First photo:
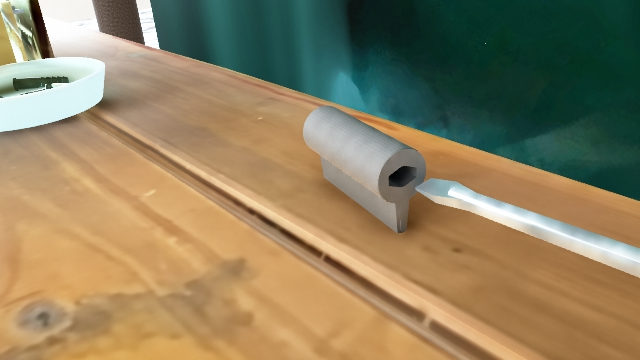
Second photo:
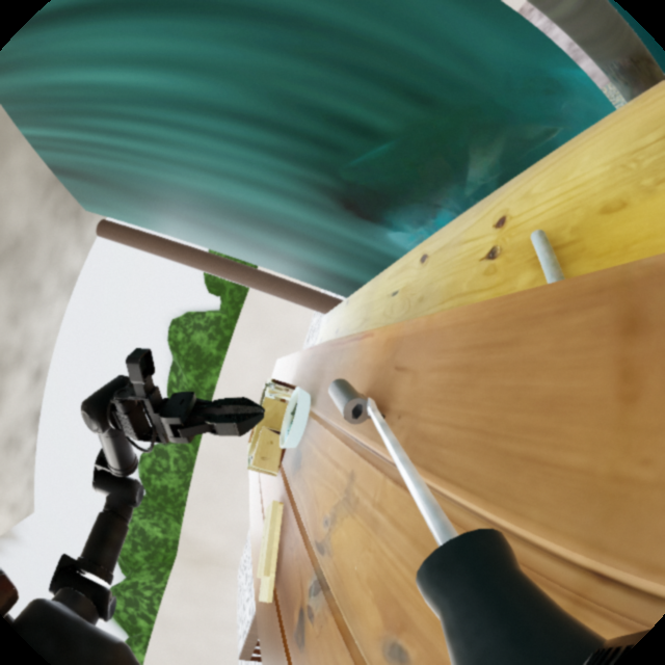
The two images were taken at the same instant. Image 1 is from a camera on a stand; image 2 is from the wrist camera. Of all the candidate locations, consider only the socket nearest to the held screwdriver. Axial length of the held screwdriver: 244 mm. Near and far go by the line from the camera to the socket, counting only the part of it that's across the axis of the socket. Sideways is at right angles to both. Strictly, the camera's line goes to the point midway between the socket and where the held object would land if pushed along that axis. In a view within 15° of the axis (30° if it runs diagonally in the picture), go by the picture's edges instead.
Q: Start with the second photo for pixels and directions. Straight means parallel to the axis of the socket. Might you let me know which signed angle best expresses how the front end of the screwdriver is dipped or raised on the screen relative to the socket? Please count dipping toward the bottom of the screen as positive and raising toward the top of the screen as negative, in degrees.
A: +2.9°

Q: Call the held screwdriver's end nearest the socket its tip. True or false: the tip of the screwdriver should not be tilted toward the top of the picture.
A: False

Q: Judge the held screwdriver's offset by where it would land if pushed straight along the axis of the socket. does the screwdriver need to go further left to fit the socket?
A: yes

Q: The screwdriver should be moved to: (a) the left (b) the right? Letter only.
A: a
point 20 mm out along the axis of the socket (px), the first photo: (441, 200)
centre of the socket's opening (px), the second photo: (357, 411)
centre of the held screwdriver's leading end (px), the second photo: (368, 402)
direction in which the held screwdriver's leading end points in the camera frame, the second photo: [-0.04, -0.04, 1.00]
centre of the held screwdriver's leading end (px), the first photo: (423, 184)
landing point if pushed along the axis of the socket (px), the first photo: (422, 183)
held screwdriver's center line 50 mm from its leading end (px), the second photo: (382, 427)
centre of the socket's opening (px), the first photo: (402, 176)
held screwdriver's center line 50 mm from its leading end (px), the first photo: (539, 226)

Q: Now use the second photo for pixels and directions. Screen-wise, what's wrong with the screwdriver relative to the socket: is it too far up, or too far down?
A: It's too far up on the screen.
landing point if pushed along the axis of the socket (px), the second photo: (368, 402)

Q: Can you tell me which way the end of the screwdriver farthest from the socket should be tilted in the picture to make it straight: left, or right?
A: Right

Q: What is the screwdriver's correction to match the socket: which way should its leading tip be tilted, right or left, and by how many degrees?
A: Left, 8.7 degrees

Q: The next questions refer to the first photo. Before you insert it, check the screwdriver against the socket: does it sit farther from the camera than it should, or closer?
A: Farther
